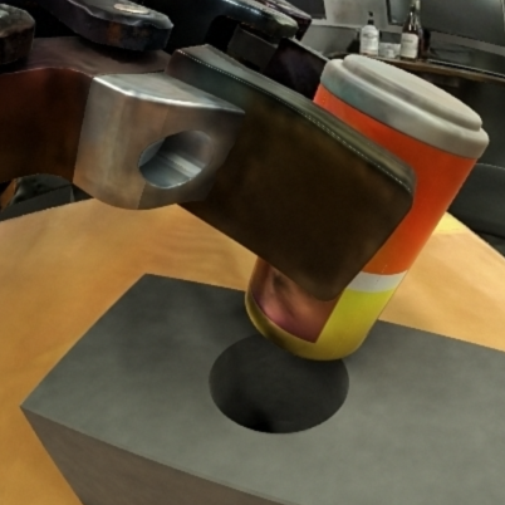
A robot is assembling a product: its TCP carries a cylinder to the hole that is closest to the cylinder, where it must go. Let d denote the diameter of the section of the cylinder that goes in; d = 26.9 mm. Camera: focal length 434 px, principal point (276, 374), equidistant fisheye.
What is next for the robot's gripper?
Swing the cylinder's back end 17° to the left and 6° further from the camera, pivoting on its bottom. Shift the cylinder 5 mm to the left and 14 mm nearer to the camera. Then push it straight in.
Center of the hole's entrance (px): (279, 376)
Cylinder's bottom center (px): (305, 312)
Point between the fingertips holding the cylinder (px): (402, 208)
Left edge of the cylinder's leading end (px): (243, 296)
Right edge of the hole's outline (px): (349, 380)
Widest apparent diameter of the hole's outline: 140 px
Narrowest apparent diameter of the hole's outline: 102 px
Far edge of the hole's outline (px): (282, 331)
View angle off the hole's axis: 45°
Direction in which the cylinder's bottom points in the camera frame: [-0.29, 0.59, 0.76]
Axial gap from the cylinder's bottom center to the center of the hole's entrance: 5 mm
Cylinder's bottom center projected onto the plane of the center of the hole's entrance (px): (304, 332)
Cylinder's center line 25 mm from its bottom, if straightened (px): (312, 201)
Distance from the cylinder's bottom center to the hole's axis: 15 mm
